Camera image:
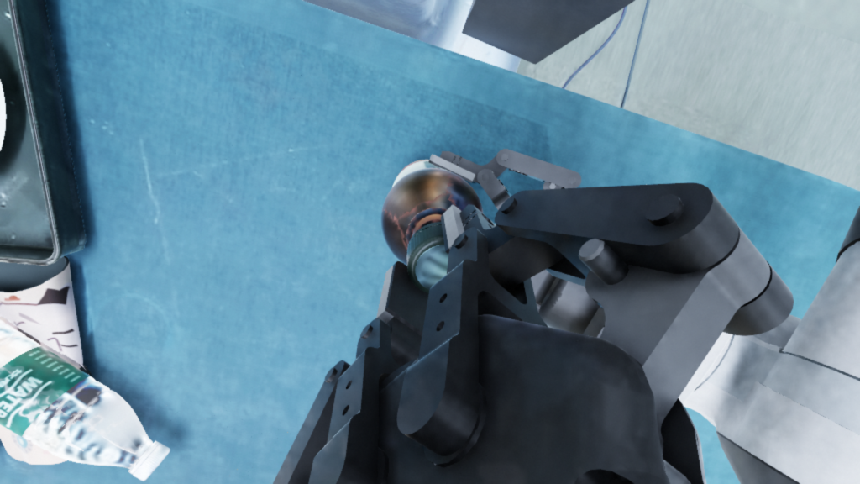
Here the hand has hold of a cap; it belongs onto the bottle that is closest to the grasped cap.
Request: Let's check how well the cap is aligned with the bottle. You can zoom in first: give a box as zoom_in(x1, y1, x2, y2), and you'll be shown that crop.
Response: zoom_in(370, 180, 510, 320)
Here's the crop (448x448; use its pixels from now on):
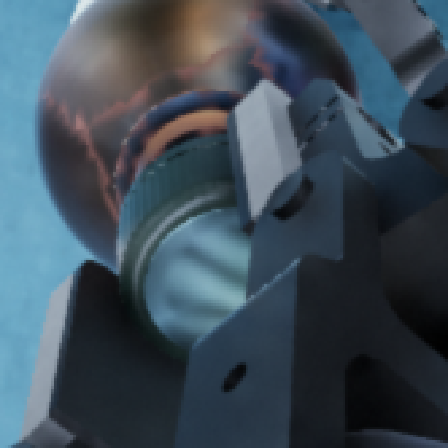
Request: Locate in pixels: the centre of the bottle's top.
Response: (215, 205)
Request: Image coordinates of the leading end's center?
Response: (221, 224)
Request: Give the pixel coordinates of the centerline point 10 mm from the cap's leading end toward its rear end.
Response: (229, 262)
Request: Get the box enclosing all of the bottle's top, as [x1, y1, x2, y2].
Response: [135, 127, 295, 281]
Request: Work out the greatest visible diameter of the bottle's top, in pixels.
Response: 161 px
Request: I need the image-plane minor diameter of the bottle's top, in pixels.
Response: 153 px
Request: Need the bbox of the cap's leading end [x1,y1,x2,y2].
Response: [119, 132, 322, 308]
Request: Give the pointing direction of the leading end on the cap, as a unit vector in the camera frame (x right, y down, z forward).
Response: [-0.09, -0.48, 0.87]
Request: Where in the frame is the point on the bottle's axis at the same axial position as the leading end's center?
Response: (224, 243)
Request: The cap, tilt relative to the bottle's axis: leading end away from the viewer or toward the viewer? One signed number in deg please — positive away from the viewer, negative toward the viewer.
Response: -14
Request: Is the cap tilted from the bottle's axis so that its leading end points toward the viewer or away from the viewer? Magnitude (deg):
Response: toward, 14°
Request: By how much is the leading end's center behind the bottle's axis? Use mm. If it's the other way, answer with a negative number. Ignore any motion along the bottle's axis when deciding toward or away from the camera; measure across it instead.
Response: -2.8
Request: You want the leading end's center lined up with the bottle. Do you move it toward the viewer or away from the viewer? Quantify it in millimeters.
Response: away, 2.8 mm
